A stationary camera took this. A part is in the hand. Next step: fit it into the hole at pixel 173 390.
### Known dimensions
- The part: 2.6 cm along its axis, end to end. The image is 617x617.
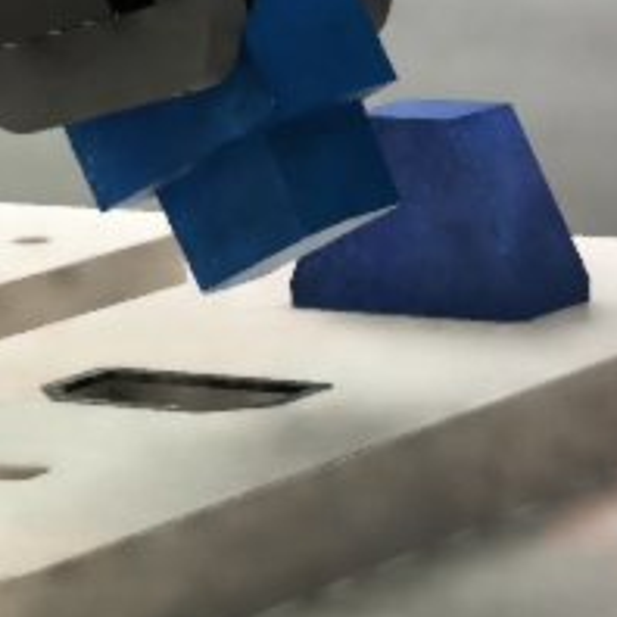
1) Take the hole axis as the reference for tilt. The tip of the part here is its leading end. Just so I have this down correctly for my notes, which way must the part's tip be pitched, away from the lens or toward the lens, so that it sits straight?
Away
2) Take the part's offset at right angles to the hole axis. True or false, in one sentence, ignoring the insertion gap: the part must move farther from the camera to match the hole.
True, it must move farther from the camera.
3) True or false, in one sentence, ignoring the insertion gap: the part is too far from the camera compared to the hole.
False, it is not too far from the camera.
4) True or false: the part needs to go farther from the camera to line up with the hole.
True
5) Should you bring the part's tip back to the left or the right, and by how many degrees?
The left, 20°
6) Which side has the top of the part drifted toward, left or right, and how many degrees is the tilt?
Left, 20°
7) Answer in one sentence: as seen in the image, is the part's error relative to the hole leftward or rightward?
Its error is rightward.
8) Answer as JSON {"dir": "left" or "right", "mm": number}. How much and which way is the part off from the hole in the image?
{"dir": "right", "mm": 9.3}
